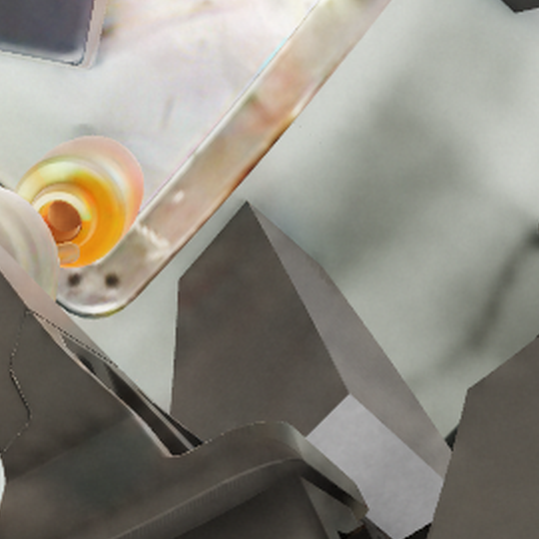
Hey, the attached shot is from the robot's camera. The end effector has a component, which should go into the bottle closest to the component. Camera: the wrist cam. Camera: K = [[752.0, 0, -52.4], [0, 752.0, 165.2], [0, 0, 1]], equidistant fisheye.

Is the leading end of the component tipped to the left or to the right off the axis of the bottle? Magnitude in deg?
right, 6°
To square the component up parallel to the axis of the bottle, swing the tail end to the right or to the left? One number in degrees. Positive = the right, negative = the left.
6
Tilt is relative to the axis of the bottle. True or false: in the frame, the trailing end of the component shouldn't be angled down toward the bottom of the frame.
False
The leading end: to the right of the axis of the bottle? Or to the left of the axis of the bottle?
right
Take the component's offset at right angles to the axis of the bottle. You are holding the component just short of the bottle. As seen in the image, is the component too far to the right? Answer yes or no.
Yes
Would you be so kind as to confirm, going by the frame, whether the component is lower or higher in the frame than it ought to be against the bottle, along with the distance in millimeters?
Lower, 9.1 mm
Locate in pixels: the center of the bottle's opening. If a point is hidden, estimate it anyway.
(58,221)
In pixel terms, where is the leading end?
(70,252)
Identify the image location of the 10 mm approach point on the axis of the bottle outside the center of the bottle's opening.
(53,227)
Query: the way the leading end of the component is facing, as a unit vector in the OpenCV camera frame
[0.40, 0.07, 0.91]
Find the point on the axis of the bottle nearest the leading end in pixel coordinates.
(56,224)
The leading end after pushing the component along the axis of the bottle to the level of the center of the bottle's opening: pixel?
(72,249)
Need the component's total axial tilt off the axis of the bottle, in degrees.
11°
